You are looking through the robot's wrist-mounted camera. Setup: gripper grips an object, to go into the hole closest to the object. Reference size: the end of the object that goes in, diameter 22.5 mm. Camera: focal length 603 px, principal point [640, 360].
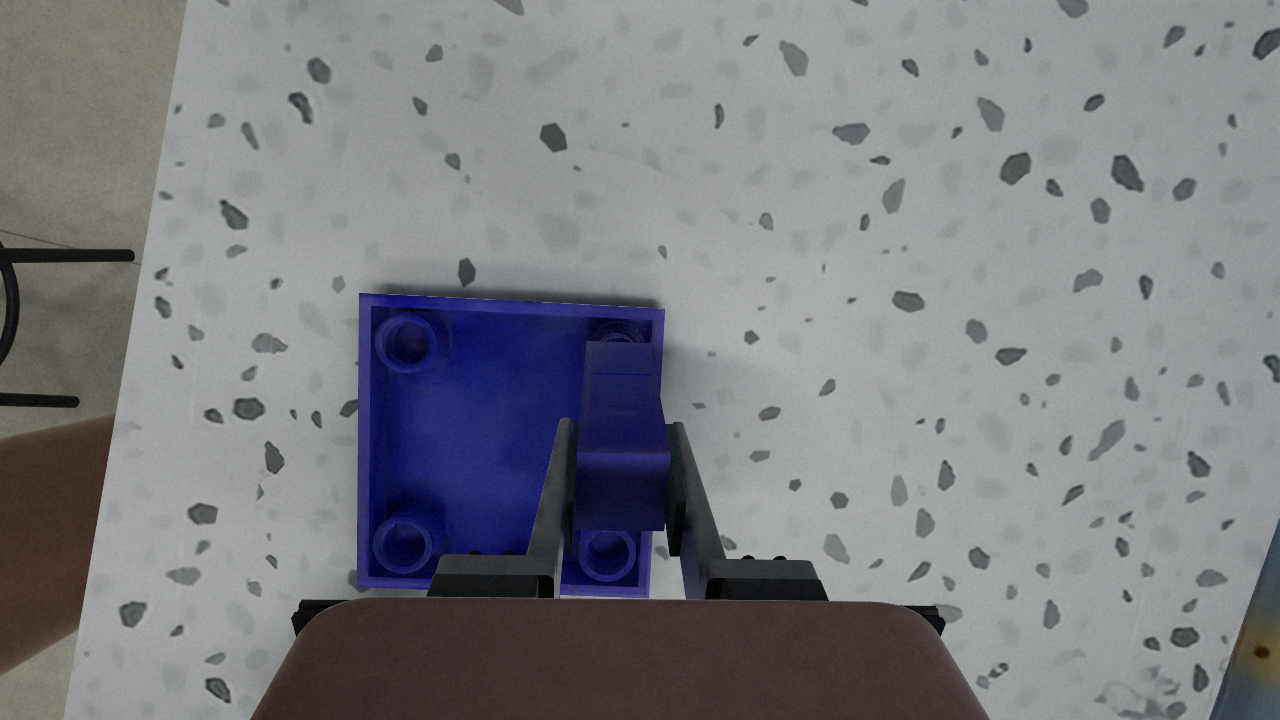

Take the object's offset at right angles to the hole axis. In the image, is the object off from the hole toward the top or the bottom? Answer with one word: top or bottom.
top

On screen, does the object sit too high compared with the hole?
Yes

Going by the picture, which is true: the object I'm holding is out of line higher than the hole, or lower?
higher

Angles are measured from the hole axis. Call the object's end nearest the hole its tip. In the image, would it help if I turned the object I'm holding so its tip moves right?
Yes

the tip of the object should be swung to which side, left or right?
right

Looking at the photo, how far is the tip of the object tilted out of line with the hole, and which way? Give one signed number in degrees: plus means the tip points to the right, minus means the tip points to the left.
-2°

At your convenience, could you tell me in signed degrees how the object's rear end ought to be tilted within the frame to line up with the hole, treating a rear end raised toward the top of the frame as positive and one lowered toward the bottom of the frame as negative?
+17°

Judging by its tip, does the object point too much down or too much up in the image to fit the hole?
up

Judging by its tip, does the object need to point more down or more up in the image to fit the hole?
down
